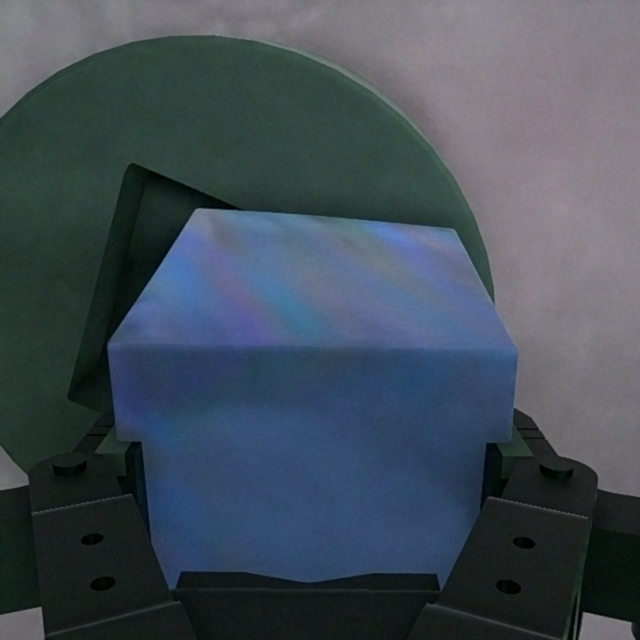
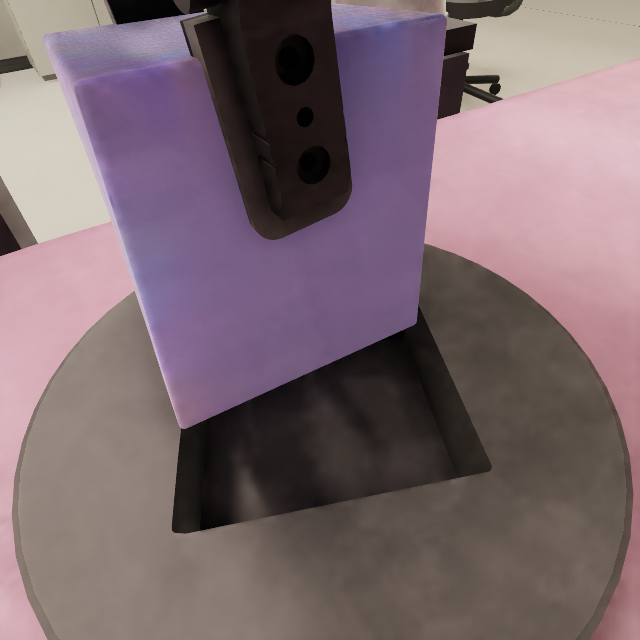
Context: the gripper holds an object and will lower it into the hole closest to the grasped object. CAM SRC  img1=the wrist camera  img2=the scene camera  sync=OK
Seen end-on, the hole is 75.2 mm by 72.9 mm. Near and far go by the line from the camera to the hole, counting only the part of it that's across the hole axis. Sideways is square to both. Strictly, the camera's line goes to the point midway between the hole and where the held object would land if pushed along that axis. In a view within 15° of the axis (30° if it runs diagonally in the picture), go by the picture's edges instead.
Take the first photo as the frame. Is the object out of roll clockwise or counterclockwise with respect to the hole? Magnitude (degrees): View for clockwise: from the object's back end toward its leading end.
Counterclockwise, 19°
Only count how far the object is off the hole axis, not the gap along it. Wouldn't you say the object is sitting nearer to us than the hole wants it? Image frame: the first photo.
Yes
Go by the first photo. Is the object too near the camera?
Yes
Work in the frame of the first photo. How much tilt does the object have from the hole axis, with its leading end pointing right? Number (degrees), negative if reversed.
-4
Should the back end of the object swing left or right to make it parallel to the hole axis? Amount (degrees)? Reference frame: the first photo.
Left, 4°
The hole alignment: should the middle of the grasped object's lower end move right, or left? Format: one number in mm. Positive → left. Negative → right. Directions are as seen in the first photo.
29.4
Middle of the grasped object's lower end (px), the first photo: (321, 343)
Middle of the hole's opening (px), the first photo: (211, 335)
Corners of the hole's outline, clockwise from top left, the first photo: (129, 161), (383, 266), (283, 484), (58, 396)
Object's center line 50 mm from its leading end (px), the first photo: (321, 436)
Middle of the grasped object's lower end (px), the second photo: (265, 307)
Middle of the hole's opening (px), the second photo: (317, 382)
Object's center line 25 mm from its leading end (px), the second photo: (252, 239)
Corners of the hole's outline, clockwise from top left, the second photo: (190, 313), (409, 285), (499, 480), (171, 534)
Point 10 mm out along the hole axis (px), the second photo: (315, 358)
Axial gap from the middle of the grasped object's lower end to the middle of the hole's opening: 4.6 mm
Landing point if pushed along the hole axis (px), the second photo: (267, 318)
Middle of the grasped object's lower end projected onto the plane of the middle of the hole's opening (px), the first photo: (323, 337)
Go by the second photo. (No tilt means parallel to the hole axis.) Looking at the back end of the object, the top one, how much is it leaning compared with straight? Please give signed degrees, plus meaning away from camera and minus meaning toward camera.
+4°
